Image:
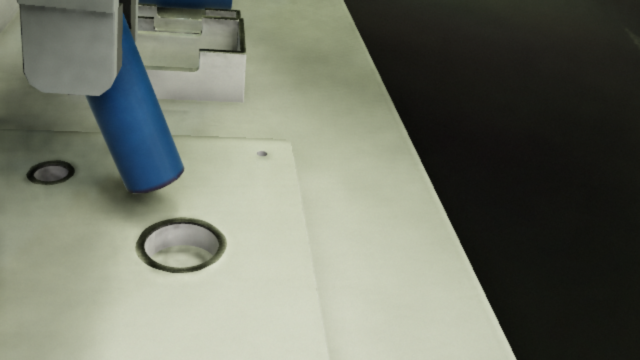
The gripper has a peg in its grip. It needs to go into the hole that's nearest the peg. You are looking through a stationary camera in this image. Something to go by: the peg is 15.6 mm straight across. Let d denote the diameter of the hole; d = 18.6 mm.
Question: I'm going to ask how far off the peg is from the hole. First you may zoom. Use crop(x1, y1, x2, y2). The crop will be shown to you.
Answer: crop(30, 40, 320, 330)
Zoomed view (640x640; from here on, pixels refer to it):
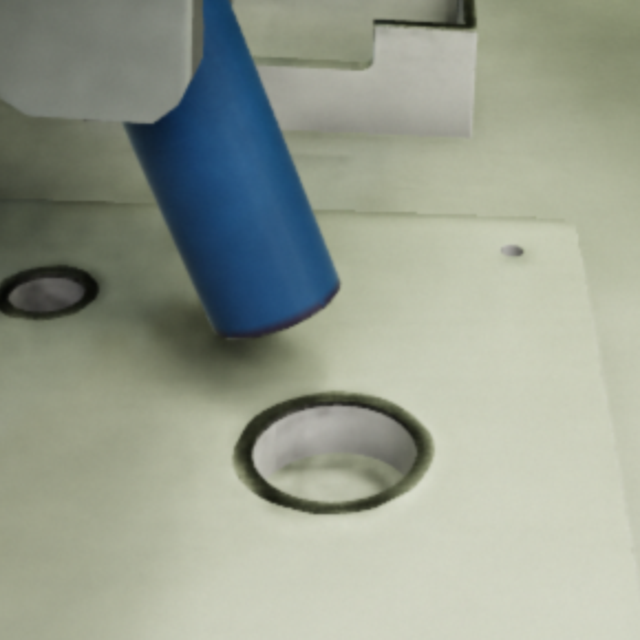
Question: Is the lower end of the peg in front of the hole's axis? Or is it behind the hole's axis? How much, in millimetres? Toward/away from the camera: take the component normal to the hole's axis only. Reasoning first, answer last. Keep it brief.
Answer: Leading end at [278, 308], hole at [335, 449]
Gap along the axis ≈ 11.0 mm
Pushed straight in, it lands at [280, 383]
Its miss has a component of 67.1 px away from the viewer
Scale that way ≈ 5.13 px/mm
Offset = 67.1 / 5.13 = 13.1 mm
Answer: Behind, 13.1 mm
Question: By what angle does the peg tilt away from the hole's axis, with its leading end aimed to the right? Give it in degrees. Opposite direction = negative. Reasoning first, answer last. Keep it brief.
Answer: Leading end at [278, 308]
20 mm back along its center line: [213, 152]
If it were straight, that would be at [274, 156]
The difference has a component of 62.5 px to the left
At about 9.33 px/mm, that's 62.5 / 9.33 = 6.7 mm
Its top leans asin(6.7 / 20) = 20° that way, so its leading end points to the right
Answer: 20
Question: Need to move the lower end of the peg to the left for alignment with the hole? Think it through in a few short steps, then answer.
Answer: Leading end at [278, 308], hole at [335, 449]
Gap along the axis ≈ 11.0 mm
Pushed straight in, it lands at [280, 383]
Its miss has a component of 53.7 px to the left
Scale that way ≈ 8.65 px/mm
Offset = 53.7 / 8.65 = 6.2 mm
Answer: No
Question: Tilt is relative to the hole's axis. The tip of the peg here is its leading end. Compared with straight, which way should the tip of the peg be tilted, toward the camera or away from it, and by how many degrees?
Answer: Away from the camera, 11°
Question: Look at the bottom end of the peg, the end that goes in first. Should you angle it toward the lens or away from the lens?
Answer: away
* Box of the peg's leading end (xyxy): [214, 276, 342, 342]
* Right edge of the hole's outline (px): [417, 446]
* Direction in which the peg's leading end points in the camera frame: [0.26, 0.87, 0.42]
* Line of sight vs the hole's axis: 51 degrees
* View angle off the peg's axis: 70 degrees
